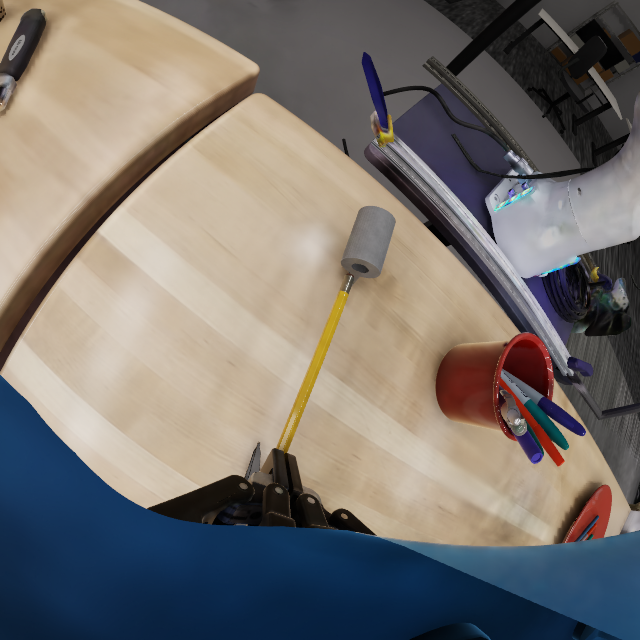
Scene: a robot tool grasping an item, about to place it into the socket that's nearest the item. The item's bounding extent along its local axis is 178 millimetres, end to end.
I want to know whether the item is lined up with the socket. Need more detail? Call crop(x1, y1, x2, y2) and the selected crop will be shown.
crop(300, 210, 400, 310)
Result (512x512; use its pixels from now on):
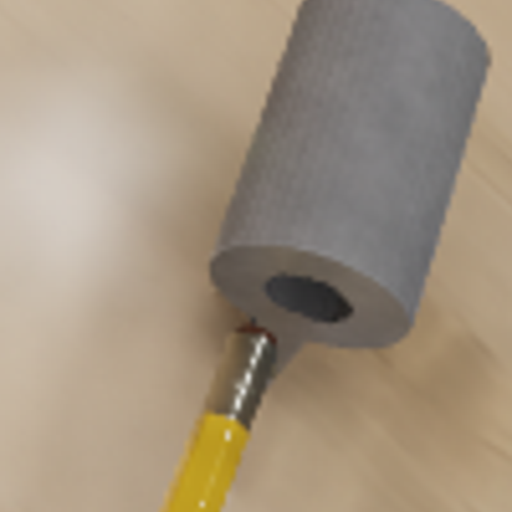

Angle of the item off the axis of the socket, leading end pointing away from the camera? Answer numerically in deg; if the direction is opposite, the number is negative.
5

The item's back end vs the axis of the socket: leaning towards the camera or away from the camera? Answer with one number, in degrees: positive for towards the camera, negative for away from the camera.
5

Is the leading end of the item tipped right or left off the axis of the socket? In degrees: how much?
2° right

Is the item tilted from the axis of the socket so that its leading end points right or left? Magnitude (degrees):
2° right

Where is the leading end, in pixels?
[257, 334]

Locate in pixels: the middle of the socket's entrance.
[308, 299]

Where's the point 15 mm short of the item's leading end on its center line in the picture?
[222, 427]

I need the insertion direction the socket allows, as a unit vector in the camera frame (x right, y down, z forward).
[0.33, -0.92, 0.23]

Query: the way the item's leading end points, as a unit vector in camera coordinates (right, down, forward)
[0.36, -0.88, 0.31]

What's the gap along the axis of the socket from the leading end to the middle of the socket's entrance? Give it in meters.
0.0070 m

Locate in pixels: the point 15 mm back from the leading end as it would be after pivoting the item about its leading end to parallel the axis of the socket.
[224, 432]

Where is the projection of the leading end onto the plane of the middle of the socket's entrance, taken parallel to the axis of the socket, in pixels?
[272, 290]
